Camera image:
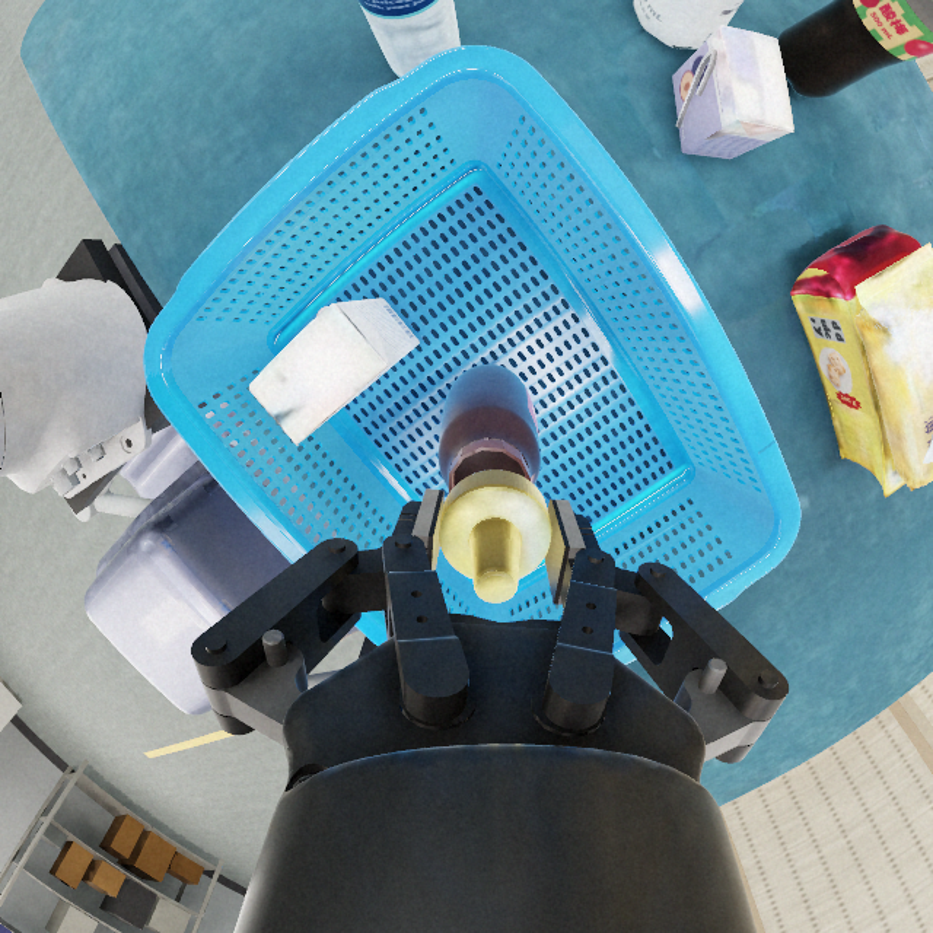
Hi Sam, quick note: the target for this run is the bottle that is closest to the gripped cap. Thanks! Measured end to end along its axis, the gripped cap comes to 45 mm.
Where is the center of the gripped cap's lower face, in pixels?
x=494, y=518
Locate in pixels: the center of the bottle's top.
x=489, y=486
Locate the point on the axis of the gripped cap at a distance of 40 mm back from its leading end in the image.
x=495, y=578
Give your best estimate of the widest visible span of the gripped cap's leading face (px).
106 px
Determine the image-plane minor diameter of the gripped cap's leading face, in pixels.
93 px
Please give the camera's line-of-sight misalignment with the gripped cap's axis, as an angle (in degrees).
28°
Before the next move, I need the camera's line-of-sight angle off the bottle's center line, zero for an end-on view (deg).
23°
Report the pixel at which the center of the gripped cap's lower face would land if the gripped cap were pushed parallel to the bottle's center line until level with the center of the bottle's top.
x=494, y=497
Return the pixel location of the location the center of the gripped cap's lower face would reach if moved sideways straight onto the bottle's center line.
x=489, y=506
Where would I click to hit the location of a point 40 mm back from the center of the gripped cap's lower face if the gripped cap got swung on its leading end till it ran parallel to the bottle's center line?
x=495, y=578
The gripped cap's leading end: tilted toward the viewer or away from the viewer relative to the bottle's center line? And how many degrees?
0°
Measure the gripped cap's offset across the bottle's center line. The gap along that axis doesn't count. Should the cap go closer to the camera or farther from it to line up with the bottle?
Closer
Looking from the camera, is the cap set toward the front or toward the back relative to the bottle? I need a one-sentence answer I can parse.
It is set toward the back.
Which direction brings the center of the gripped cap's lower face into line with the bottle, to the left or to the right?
left
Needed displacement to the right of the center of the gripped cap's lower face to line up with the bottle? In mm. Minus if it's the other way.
-2.2
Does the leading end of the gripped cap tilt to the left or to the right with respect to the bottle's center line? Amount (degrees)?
0°
